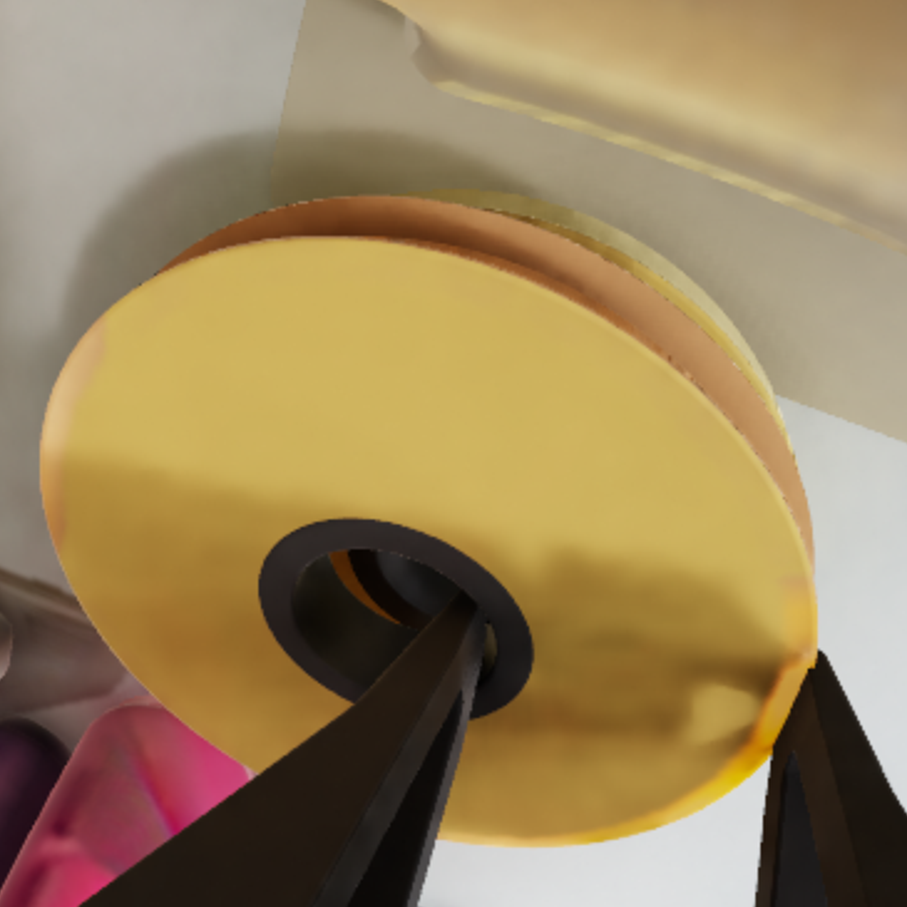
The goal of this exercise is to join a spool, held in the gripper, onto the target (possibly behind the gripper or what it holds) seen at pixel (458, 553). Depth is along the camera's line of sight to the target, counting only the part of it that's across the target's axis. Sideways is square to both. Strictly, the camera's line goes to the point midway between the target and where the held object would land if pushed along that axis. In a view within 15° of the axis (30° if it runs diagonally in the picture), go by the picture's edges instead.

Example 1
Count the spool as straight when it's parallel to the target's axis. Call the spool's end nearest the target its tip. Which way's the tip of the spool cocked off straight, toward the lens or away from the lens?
Toward
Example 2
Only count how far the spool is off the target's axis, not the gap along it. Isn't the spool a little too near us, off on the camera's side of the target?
Yes
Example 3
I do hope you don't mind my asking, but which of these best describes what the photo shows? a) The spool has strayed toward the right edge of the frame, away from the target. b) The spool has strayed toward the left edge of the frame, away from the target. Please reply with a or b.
b
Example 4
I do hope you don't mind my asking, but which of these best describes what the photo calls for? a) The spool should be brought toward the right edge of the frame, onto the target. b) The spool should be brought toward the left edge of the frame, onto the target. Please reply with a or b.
a
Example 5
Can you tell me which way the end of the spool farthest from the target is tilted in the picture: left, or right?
Left
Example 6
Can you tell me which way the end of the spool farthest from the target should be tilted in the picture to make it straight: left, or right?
Right
